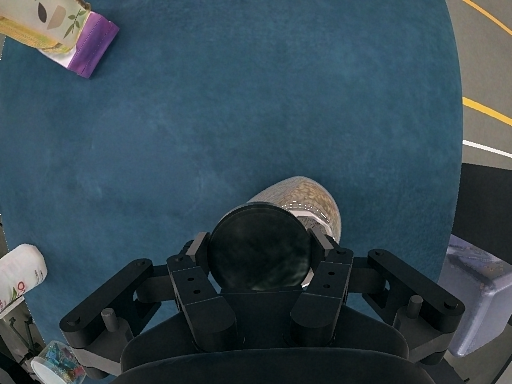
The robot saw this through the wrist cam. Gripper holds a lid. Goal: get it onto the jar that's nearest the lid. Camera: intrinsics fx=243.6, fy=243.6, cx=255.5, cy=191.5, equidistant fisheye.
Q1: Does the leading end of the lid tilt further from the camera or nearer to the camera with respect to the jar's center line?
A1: further

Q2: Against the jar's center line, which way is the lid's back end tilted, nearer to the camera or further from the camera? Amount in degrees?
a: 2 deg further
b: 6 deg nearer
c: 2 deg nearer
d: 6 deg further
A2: b

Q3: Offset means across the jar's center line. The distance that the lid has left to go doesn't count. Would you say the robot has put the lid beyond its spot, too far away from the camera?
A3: No

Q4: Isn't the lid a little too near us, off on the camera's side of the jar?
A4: Yes

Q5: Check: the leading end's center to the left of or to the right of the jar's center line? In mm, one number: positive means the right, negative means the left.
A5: -23

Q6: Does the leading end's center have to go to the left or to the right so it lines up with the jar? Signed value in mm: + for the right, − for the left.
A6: 23
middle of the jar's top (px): x=297, y=254
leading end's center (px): x=259, y=250
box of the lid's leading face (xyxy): [210, 201, 307, 292]
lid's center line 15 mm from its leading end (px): x=260, y=257
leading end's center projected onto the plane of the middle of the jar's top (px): x=259, y=246
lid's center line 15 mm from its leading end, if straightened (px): x=260, y=260
